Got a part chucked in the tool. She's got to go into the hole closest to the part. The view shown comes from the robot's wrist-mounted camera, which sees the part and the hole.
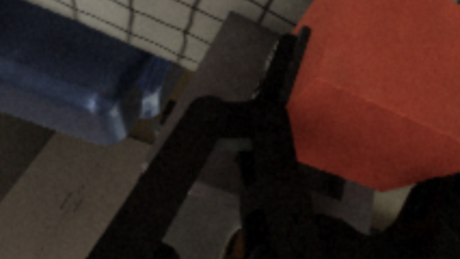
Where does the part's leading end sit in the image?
[333, 105]

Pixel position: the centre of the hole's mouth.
[305, 127]

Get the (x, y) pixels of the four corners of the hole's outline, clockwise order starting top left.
[273, 62], [359, 101], [341, 201], [233, 162]

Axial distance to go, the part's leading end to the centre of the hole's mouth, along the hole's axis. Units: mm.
Can't tell exactly from this far: probably 46 to 69 mm. A closer look would help.

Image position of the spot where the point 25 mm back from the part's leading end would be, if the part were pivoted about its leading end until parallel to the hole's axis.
[357, 87]

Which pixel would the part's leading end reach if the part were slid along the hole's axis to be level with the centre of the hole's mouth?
[298, 133]

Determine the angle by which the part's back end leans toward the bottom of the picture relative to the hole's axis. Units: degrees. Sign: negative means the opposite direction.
-1

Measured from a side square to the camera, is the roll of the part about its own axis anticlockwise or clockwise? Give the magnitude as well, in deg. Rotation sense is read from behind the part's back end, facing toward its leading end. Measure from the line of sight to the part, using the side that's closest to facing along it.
34° anticlockwise

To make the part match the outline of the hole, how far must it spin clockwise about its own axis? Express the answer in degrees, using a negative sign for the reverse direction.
1

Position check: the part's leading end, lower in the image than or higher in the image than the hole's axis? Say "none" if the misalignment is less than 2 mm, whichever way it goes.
lower
